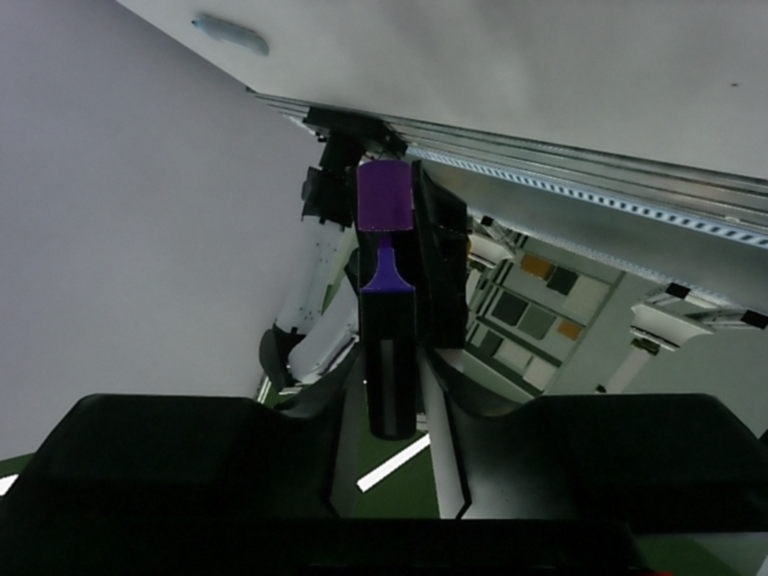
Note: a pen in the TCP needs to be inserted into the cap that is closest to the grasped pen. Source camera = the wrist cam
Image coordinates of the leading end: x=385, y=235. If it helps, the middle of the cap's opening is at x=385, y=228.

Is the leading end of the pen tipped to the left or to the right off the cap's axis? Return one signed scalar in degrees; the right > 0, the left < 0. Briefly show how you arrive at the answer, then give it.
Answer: Leading end at x=385, y=235
50 mm back along its center line: x=389, y=335
If it were straight, that would be at x=387, y=334
The difference has a component of 1.7 px to the right
At about 1.96 px/mm, that's 1.7 / 1.96 = 0.9 mm
Its back end leans asin(0.9 / 50) = 1° that way, so its leading end points to the left
Answer: -1
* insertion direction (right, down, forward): [-0.02, -1.00, -0.09]
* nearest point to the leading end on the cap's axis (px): x=385, y=235
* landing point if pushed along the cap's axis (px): x=385, y=228
